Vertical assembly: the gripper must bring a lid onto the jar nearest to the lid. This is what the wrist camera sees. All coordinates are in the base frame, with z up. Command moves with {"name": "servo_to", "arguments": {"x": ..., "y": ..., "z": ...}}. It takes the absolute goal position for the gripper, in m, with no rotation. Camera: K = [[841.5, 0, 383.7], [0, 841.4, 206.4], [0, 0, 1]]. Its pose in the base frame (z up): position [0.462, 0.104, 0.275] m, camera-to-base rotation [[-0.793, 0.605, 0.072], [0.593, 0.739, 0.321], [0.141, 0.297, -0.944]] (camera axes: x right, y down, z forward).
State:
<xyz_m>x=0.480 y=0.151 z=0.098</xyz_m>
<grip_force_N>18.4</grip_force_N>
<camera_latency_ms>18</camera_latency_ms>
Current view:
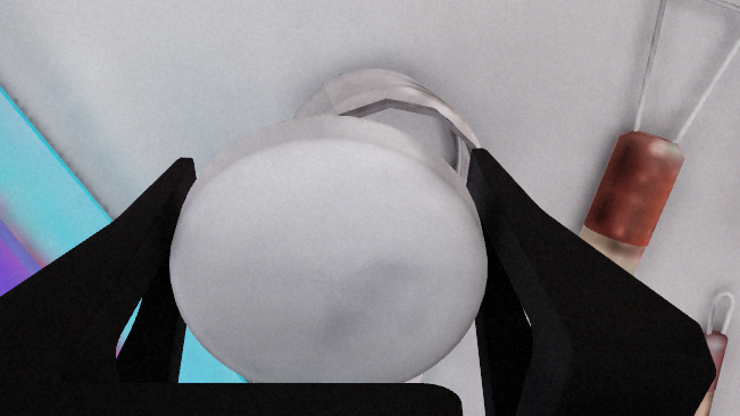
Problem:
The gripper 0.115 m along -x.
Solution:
{"name": "servo_to", "arguments": {"x": 0.365, "y": 0.151, "z": 0.098}}
